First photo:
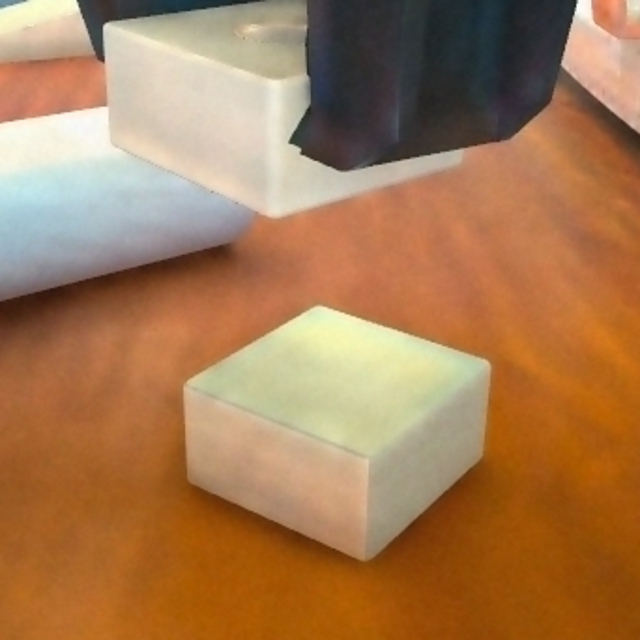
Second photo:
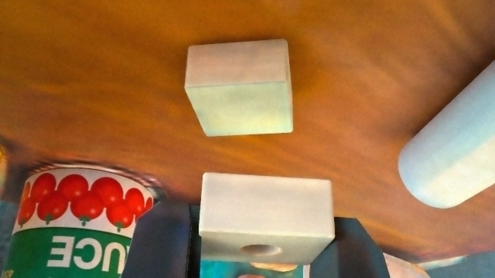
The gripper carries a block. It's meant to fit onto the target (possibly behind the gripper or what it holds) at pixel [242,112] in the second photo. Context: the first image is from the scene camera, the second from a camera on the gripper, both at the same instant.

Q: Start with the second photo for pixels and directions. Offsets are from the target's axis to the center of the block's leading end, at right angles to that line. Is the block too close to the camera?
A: Yes.
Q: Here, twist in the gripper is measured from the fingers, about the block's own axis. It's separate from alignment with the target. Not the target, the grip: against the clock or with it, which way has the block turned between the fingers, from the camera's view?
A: against
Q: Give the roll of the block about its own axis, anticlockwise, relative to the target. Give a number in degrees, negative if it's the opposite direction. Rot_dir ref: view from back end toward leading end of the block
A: -12
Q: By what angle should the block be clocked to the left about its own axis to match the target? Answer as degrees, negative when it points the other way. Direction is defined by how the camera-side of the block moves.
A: 12
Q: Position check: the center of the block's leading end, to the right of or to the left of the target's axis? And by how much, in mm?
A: 5.8 mm right
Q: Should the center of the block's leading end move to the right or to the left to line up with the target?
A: left
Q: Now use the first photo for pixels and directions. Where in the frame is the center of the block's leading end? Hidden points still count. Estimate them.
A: (285, 155)
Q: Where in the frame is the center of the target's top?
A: (341, 370)
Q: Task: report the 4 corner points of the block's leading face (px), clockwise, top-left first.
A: (106, 145), (294, 105), (466, 166), (272, 223)
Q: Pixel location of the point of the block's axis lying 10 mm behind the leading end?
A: (286, 72)
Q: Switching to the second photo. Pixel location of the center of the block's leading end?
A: (261, 196)
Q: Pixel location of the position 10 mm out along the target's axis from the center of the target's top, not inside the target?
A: (241, 141)
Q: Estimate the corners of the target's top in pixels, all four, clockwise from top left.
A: (182, 87), (288, 81), (293, 133), (205, 137)
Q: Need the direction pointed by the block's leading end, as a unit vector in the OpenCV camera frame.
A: [0.03, -0.89, 0.46]
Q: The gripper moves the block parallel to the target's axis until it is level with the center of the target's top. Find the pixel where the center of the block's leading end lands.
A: (262, 104)
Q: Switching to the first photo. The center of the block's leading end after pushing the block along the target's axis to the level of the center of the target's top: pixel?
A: (284, 367)
